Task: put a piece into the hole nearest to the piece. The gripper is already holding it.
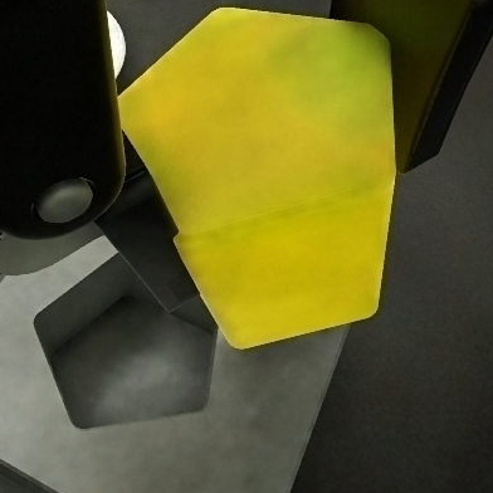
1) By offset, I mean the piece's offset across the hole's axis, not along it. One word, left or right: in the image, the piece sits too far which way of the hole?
right
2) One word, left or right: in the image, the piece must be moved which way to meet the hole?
left
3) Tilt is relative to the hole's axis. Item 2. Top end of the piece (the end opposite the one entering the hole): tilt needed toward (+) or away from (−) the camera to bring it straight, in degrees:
-6°
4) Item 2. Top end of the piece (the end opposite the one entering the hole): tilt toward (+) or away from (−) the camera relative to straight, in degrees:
6°
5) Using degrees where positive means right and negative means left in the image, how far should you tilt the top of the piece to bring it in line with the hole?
17°
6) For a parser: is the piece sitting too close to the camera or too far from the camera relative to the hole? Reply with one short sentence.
It is too far from the camera.
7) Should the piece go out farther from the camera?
No
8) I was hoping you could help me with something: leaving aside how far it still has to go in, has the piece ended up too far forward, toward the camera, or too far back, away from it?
back
